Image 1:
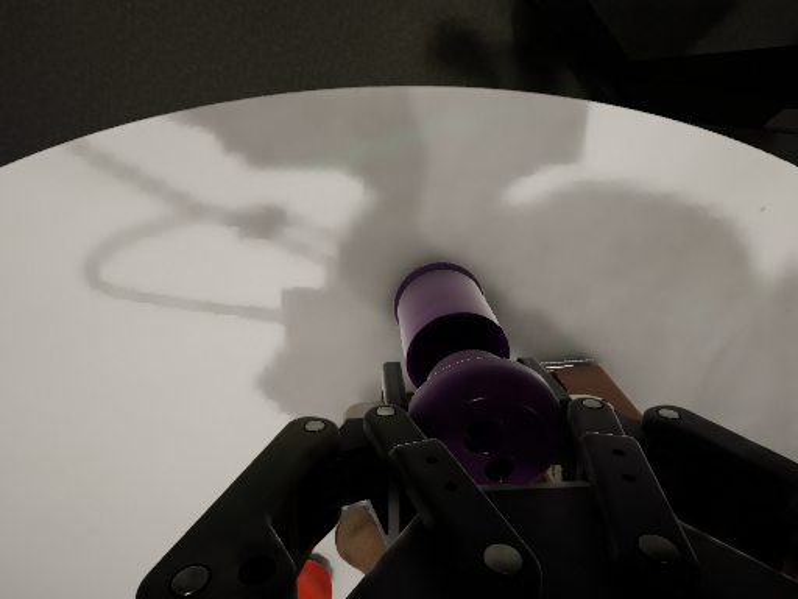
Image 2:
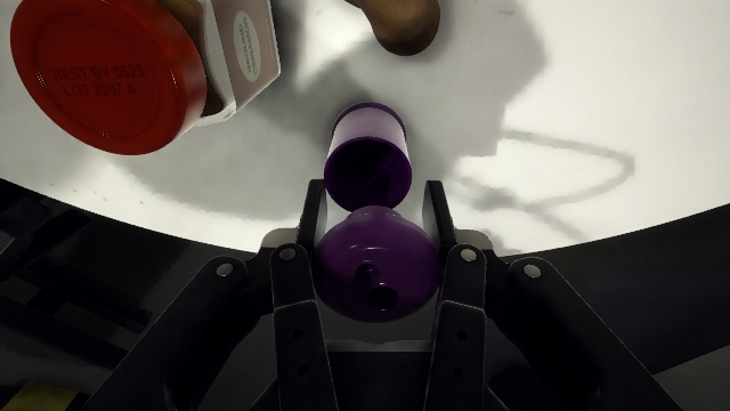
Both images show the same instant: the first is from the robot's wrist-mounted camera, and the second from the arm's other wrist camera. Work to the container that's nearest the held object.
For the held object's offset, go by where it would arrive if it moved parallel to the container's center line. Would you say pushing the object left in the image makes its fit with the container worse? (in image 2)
No
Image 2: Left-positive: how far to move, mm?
3.2 mm
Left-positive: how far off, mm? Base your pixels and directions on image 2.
-3.2 mm
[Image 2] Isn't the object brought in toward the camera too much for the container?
No
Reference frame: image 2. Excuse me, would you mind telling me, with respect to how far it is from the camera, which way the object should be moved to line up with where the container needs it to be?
Nearer the camera
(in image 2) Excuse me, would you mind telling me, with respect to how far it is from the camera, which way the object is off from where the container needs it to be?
Too far from the camera
